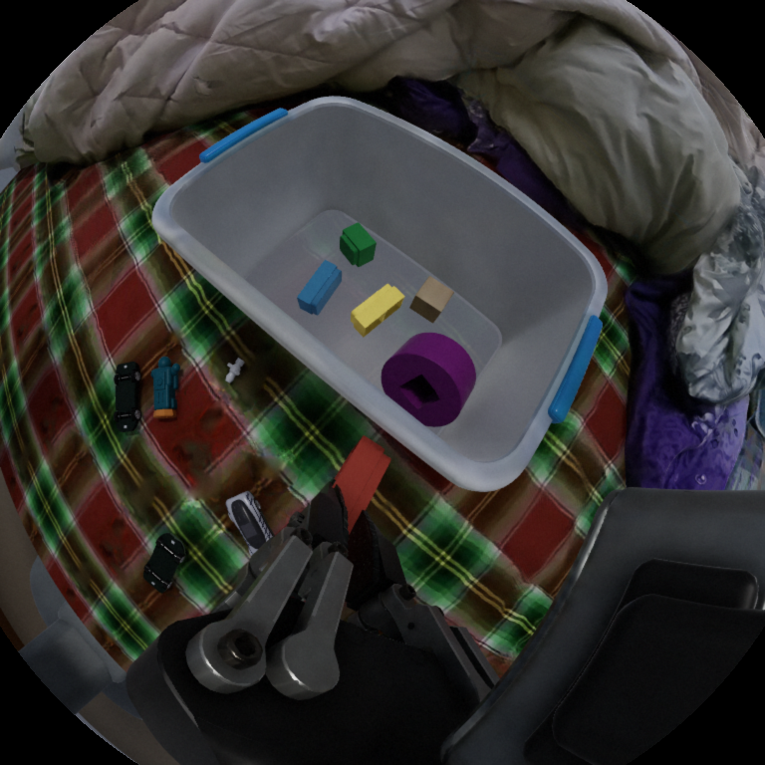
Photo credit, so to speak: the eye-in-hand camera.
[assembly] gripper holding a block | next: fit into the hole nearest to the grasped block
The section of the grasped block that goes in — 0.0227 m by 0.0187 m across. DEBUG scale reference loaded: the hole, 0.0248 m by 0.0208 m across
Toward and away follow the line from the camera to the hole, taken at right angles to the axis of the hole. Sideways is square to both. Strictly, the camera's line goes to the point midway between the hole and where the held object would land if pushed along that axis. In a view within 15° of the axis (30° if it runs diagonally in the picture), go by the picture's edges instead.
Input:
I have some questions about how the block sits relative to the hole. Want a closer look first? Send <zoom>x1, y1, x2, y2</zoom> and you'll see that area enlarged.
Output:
<zoom>270, 330, 500, 560</zoom>
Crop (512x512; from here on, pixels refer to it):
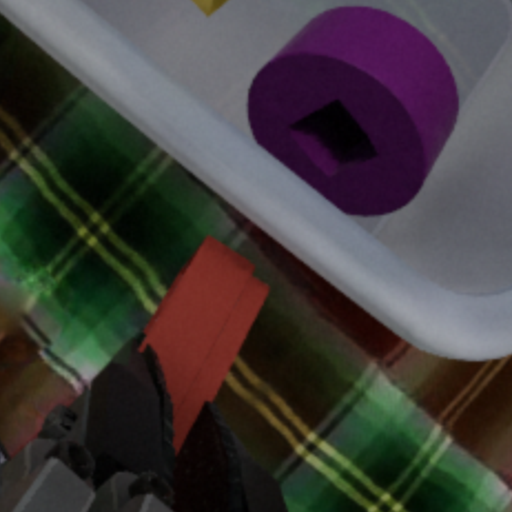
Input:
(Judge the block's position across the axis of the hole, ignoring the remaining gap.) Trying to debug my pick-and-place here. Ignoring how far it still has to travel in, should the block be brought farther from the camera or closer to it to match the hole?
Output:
Farther
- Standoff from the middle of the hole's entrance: 60.1 mm
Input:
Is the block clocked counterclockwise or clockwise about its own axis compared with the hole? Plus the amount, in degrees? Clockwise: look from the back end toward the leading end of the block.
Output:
17° counterclockwise
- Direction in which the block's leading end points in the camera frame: [0.40, -0.63, 0.66]
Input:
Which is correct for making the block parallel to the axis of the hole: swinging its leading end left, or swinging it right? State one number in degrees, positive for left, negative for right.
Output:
-8
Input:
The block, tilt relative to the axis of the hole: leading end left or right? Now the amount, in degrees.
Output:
8° left
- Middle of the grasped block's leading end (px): (225, 275)
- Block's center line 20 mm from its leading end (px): (188, 341)
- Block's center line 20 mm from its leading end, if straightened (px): (177, 334)
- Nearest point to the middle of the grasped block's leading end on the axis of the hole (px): (221, 281)
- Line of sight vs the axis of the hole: 46°
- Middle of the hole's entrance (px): (331, 140)
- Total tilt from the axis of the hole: 8°
